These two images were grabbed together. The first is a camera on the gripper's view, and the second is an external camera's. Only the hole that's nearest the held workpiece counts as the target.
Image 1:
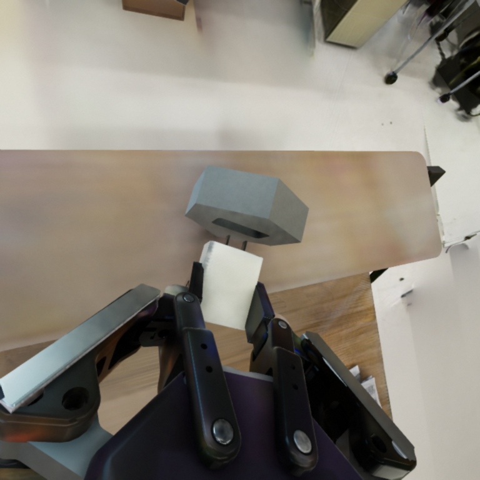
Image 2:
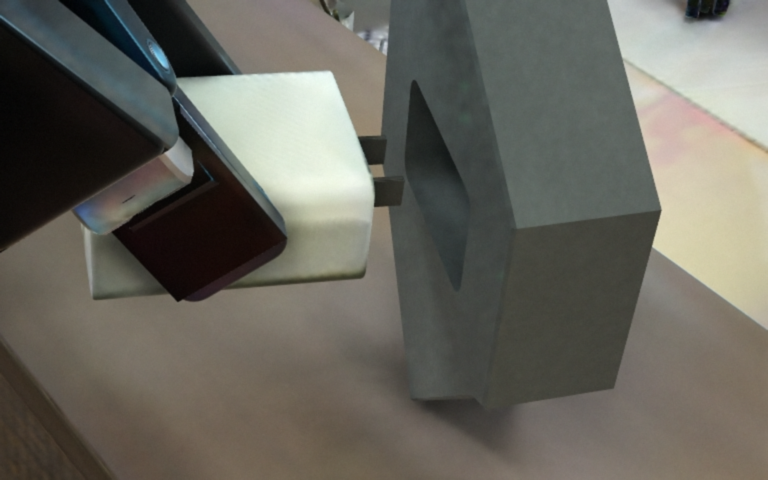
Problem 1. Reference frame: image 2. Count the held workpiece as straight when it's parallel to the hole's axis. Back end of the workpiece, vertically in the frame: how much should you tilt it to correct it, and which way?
3°, down
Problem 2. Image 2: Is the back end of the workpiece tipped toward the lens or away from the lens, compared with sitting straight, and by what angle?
Toward the lens, 2°
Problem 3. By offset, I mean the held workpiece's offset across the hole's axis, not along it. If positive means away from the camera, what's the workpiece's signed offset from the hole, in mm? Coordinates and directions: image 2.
-1.1 mm
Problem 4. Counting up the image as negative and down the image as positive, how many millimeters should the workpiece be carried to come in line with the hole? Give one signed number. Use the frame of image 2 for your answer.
+3.5 mm
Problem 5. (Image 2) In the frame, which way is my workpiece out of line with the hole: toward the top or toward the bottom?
top
